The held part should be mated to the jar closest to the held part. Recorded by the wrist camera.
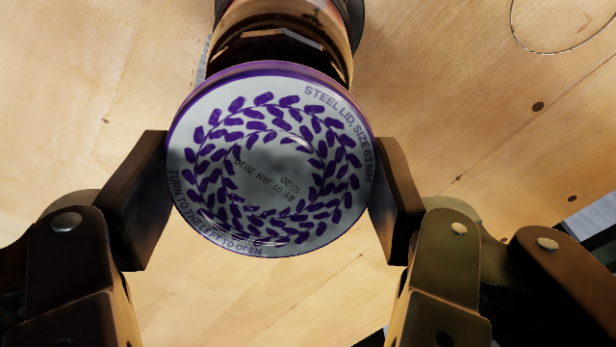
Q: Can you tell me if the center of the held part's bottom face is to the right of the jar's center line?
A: yes

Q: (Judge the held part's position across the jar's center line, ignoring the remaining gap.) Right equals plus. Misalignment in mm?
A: 2.6 mm

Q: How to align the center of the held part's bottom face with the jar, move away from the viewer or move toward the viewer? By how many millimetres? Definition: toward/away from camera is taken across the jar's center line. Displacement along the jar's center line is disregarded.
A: 0.5 mm toward

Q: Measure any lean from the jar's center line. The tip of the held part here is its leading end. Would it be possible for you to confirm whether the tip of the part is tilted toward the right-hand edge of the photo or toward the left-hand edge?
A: It is tilted toward the left-hand edge.

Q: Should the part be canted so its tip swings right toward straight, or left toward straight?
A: Right

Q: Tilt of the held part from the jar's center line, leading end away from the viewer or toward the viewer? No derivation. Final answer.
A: away

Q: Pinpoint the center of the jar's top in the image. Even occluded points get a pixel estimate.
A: (274, 108)

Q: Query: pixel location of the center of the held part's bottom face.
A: (273, 165)

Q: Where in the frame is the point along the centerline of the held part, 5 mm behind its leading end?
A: (273, 173)

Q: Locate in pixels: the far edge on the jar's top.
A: (266, 166)

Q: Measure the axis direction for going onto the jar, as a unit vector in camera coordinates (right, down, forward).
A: [0.00, -0.62, 0.78]

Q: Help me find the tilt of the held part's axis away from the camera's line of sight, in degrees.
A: 29

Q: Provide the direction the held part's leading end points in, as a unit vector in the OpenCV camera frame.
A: [-0.07, -0.50, 0.86]

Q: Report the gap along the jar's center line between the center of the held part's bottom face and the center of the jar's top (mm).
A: 37.1

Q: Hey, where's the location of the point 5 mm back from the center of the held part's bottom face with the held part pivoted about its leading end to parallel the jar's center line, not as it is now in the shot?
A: (272, 175)

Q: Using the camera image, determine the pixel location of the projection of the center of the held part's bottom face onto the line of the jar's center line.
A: (266, 163)

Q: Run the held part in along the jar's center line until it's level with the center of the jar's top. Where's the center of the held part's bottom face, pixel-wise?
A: (281, 111)

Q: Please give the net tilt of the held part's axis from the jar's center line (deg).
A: 10
